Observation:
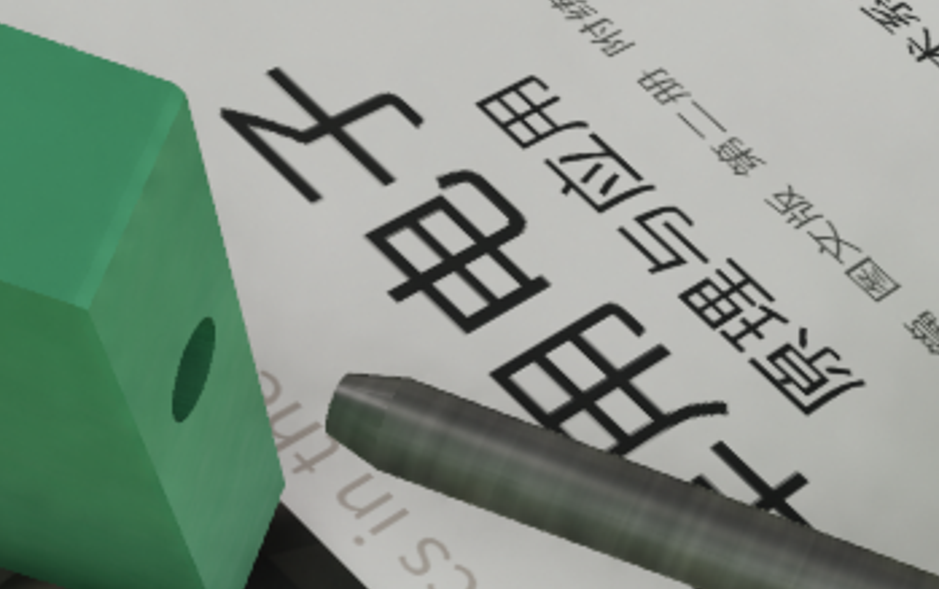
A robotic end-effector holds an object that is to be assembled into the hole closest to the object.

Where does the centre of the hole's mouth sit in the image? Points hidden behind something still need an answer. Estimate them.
(194, 369)

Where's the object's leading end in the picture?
(338, 403)

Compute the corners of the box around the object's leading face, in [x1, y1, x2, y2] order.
[322, 365, 354, 441]

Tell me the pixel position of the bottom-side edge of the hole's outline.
(177, 422)

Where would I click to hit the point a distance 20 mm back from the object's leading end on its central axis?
(648, 518)

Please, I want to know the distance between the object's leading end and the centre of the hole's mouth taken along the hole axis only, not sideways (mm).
9

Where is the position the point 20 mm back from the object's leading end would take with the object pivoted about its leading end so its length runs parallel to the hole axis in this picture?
(653, 506)

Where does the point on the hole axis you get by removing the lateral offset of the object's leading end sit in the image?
(339, 417)

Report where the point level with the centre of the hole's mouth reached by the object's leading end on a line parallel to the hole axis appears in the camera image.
(191, 355)

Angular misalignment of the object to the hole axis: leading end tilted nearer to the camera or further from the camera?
further

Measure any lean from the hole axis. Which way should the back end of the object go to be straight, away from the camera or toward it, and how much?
Away from the camera, 3 degrees.

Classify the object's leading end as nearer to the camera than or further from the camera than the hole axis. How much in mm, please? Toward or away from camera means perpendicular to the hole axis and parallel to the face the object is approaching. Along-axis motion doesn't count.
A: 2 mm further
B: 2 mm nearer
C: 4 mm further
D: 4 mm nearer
B

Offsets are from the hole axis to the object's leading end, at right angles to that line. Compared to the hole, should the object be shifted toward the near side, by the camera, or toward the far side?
Toward the far side, 2 mm.

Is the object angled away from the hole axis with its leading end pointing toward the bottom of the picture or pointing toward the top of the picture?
up

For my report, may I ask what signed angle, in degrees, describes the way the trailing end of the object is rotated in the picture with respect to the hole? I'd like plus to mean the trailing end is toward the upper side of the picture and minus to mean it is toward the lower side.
-2°

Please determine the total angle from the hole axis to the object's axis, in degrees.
4
